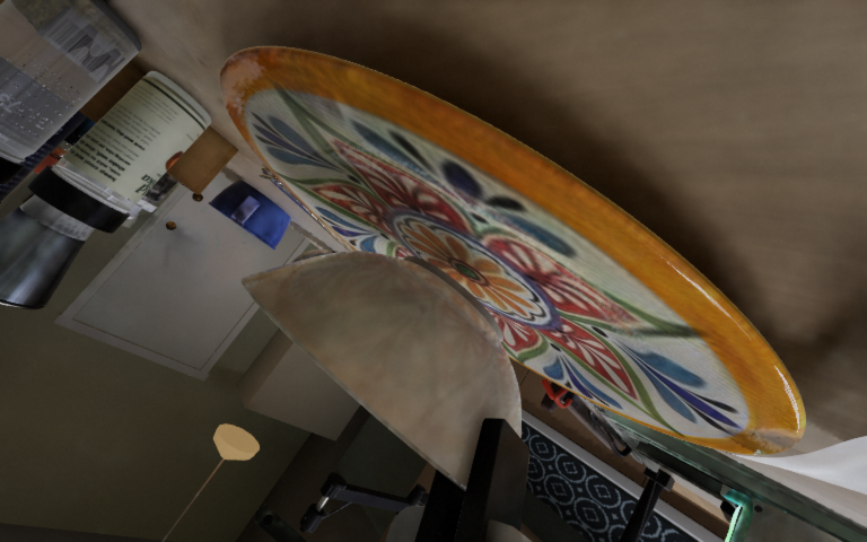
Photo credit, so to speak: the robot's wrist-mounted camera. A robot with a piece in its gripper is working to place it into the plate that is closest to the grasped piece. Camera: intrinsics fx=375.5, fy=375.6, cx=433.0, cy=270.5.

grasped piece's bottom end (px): (451,300)
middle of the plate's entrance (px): (457,289)
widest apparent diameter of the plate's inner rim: 522 px
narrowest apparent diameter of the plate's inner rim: 122 px
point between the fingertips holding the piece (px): (492,433)
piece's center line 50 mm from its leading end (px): (379,384)
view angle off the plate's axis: 79°
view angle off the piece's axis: 76°
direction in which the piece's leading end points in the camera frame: [0.64, -0.72, 0.27]
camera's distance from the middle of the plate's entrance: 19.7 cm
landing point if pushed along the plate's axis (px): (461,284)

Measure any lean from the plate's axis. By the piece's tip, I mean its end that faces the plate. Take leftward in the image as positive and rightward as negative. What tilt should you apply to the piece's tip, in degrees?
6°

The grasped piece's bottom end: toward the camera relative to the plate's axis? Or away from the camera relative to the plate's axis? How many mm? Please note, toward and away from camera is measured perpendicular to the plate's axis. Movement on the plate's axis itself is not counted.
Hard to tell from this view: somewhere between 25.0 mm toward and 12.0 mm toward. I'd look again from closer, or from another side.

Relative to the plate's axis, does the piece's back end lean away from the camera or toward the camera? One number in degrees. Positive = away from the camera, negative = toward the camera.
-5
